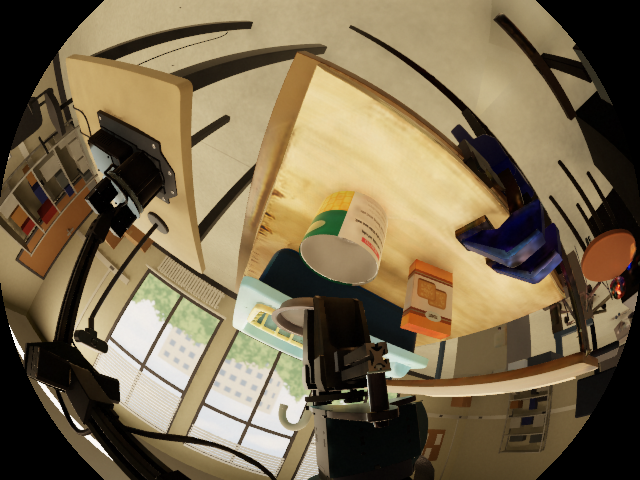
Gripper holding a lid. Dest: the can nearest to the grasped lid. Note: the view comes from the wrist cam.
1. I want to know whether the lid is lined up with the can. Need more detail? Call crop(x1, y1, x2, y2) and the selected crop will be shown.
crop(280, 200, 430, 350)
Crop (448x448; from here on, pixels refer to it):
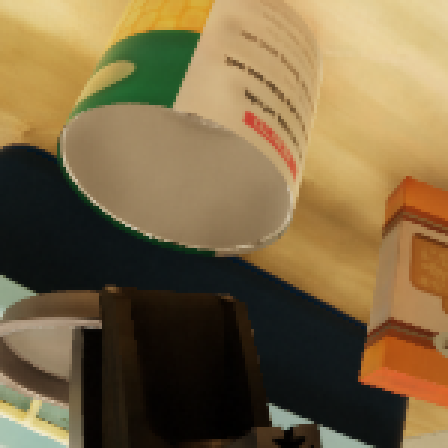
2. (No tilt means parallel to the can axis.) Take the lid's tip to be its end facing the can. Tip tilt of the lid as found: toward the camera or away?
As found, the tip is tilted 5° away from the camera.
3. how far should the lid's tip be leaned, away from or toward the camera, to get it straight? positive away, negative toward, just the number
-5°
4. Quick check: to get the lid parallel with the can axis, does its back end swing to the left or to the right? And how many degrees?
11° left
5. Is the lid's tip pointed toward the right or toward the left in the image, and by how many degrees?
Toward the left, 11°
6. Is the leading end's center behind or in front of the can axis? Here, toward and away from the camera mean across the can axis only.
behind
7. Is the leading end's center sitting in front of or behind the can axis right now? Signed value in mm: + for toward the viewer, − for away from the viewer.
-5.3
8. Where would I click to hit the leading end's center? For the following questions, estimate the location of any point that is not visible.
(118, 346)
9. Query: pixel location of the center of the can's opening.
(173, 183)
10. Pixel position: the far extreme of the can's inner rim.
(154, 236)
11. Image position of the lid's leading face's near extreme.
(136, 294)
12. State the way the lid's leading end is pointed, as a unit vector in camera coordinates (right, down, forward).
[0.14, -0.73, 0.67]
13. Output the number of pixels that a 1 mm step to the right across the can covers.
3.8
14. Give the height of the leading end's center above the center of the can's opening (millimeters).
45.6
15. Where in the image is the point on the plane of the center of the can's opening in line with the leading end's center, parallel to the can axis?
(174, 195)
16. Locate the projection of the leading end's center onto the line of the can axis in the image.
(115, 337)
